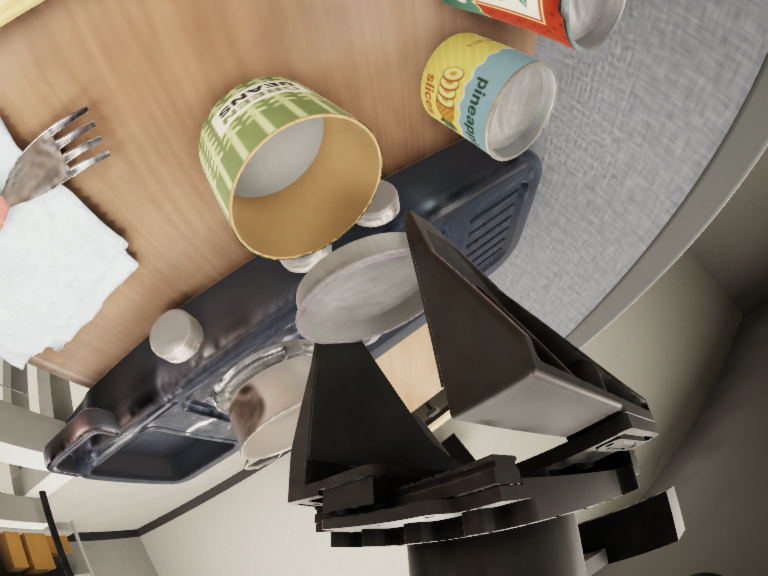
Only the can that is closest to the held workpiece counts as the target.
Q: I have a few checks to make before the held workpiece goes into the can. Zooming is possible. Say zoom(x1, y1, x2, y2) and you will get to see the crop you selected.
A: zoom(150, 30, 510, 390)
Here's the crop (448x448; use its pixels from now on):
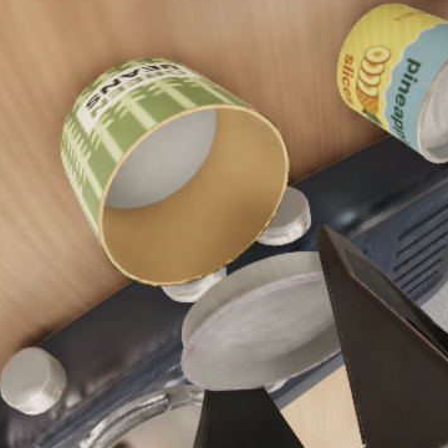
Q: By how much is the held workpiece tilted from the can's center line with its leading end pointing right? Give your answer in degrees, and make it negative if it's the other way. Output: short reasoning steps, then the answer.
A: Leading end at (270, 314)
10 mm back along its center line: (281, 340)
If it were straight, that would be at (288, 336)
The difference has a component of 7.7 px left
At about 3.23 px/mm, that's 7.7 / 3.23 = 2.4 mm
Its back end leans asin(2.4 / 10) = 14° that way, so its leading end points right
So: 14
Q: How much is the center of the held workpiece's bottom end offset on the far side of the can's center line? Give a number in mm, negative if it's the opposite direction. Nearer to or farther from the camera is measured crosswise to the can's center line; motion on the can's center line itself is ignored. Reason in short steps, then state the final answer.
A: Leading end at (270, 314), can at (201, 203)
Gap along the axis ≈ 26.1 mm
Pushed straight in, it lands at (229, 263)
Its miss has a component of 64.2 px away from the camera
Scale that way ≈ 2.04 px/mm
Offset = 64.2 / 2.04 = 31.5 mm
So: 31.5
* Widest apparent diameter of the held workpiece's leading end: 183 px
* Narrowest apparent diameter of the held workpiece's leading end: 93 px
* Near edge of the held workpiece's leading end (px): (233, 270)
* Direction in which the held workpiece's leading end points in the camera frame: [-0.36, -0.81, 0.46]
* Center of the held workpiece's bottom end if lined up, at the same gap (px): (247, 257)
